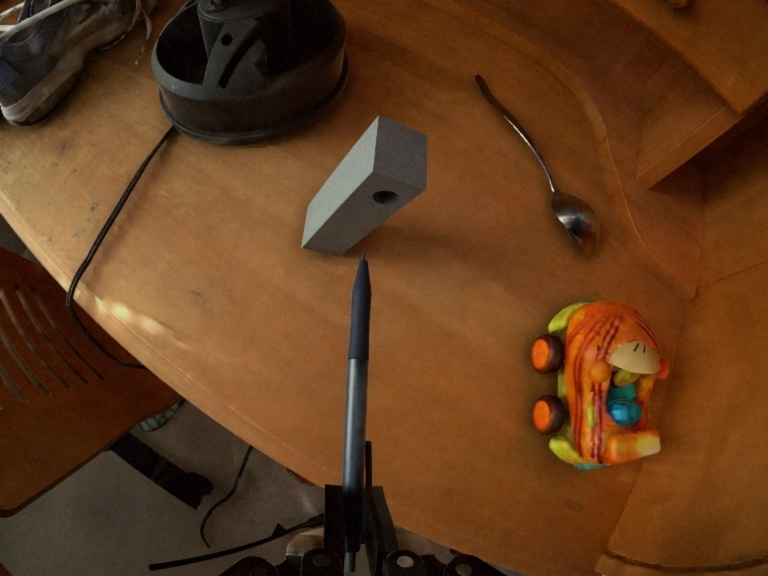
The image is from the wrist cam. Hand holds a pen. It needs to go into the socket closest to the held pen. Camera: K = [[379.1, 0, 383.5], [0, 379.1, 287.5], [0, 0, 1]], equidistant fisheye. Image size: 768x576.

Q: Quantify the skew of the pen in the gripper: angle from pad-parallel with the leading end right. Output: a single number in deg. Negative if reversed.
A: 0
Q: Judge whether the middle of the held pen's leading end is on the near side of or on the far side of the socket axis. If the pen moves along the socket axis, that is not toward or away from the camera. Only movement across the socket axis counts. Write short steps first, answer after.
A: Leading end at (364, 251), socket at (385, 197)
Gap along the axis ≈ 25.8 mm
Pushed straight in, it lands at (368, 203)
Its miss has a component of 7.1 px to the far side
Scale that way ≈ 1.02 px/mm
Offset = 7.1 / 1.02 = 7.0 mm
So: Far side
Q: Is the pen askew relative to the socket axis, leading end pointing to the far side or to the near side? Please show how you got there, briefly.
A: If it were straight, the pen would be seen about 68° from end-on
It's seen about 65° from end-on
Its back end leans 68 - 65 = 3° to the near side, so its leading end points to the far side
So: Far side
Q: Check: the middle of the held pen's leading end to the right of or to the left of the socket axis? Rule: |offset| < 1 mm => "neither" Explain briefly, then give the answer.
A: Leading end at (364, 251), socket at (385, 197)
Gap along the axis ≈ 25.8 mm
Pushed straight in, it lands at (368, 203)
Its miss has a component of 16.4 px left
Scale that way ≈ 2.08 px/mm
Offset = 16.4 / 2.08 = 7.9 mm
So: Left
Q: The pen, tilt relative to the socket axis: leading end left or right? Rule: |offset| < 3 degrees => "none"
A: none
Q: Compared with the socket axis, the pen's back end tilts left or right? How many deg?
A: 2 degrees right
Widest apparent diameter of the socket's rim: 27 px
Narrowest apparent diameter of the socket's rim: 14 px
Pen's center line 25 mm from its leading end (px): (361, 303)
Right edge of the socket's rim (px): (399, 199)
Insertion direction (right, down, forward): [0.07, -0.96, 0.28]
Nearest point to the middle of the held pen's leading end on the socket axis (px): (381, 247)
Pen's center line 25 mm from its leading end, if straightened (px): (359, 304)
